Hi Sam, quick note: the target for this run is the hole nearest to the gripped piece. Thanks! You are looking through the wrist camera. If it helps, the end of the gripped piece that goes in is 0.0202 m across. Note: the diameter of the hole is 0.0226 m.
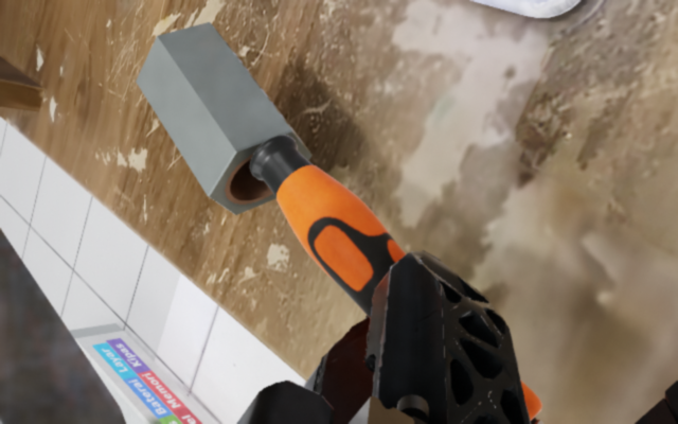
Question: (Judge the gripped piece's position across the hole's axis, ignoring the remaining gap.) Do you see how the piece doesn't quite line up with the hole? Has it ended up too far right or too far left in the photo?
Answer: It's ended up too far right.
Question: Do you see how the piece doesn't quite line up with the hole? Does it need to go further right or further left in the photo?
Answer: It needs to go further left.
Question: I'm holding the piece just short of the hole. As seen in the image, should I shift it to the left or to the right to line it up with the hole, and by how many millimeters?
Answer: To the left, 6 mm
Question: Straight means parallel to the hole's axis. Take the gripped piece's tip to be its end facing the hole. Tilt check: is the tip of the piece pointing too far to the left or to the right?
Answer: left
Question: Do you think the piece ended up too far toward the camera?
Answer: Yes
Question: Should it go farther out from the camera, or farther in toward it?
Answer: Farther out from the camera, 13 mm.
